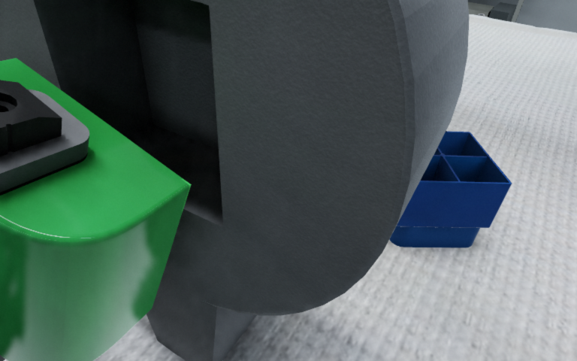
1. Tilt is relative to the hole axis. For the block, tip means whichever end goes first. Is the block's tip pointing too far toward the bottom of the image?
Yes
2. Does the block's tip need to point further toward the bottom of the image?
No
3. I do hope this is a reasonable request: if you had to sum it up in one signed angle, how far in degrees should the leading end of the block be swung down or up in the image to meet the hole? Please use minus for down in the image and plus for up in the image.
+2.2°
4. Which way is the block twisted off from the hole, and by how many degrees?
Clockwise, 18.6°
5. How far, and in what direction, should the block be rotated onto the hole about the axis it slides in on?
18.6 degrees counterclockwise
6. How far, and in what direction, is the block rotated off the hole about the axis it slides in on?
18.6 degrees clockwise
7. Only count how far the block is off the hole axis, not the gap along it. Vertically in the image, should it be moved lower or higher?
Higher
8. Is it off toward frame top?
No
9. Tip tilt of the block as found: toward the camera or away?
As found, the tip is tilted 5.9° away from the camera.
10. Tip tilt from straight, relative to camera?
5.9° away from the camera.
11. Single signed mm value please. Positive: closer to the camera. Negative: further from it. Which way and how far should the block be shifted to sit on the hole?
22.7
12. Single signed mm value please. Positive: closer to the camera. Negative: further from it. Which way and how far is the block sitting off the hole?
-22.7
